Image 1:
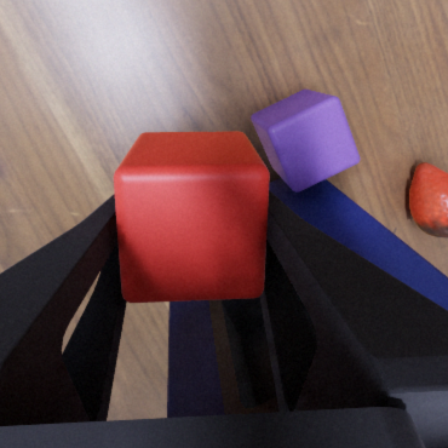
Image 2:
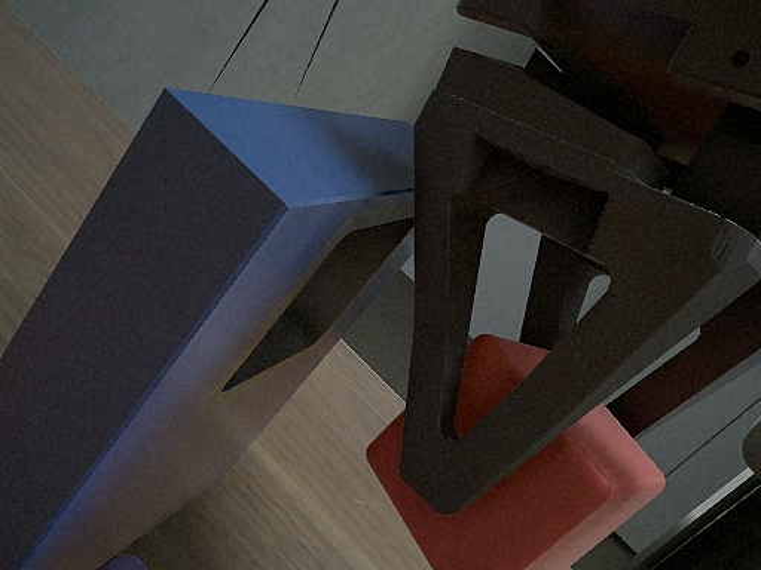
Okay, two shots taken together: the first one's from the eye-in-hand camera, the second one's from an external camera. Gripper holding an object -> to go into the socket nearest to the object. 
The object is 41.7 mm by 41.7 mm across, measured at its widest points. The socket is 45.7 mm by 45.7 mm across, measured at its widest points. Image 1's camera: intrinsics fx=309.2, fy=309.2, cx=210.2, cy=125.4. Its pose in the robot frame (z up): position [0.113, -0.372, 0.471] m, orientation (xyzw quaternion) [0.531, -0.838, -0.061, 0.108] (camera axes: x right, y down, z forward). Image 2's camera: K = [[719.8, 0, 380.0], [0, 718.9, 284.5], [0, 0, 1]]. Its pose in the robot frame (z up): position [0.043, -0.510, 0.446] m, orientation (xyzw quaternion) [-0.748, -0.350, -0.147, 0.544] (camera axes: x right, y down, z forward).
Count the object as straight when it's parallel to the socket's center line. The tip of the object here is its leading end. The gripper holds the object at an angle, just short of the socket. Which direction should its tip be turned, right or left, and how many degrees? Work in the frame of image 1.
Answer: Right, 24 degrees
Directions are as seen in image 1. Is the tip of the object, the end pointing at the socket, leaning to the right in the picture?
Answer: No
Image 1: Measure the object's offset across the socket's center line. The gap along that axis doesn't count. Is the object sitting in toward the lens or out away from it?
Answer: out
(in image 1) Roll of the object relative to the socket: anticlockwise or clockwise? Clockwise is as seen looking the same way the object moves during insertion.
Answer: Clockwise
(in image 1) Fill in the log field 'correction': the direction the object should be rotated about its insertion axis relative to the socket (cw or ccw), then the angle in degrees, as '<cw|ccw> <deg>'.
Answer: ccw 4
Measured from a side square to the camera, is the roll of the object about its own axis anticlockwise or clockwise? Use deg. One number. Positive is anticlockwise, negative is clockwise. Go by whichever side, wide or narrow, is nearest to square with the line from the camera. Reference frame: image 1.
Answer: 0
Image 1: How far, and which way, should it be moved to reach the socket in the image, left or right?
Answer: 19.3 mm right
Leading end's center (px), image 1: (193, 259)
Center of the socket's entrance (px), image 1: (284, 317)
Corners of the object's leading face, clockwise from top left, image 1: (144, 228), (242, 226), (263, 301), (122, 307)
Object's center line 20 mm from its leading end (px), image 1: (193, 207)
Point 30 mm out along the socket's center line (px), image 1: (254, 254)
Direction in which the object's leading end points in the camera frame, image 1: [0.00, 0.97, 0.23]
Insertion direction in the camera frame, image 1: [0.41, 0.88, 0.25]
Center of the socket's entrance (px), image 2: (328, 298)
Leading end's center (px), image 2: (462, 396)
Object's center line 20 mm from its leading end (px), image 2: (511, 464)
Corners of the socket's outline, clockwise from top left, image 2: (346, 232), (423, 214), (315, 343), (216, 396)
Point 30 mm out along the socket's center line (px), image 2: (425, 393)
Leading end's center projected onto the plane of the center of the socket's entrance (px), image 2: (355, 292)
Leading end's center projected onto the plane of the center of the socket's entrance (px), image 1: (234, 333)
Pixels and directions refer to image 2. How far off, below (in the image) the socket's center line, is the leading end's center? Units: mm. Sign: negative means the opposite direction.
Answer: -5.3
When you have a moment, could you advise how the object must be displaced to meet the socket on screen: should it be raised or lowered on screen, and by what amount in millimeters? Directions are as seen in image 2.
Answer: Lowered, 5.3 mm
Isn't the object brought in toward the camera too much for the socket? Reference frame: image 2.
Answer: No
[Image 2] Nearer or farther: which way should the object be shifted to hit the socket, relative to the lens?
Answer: Nearer
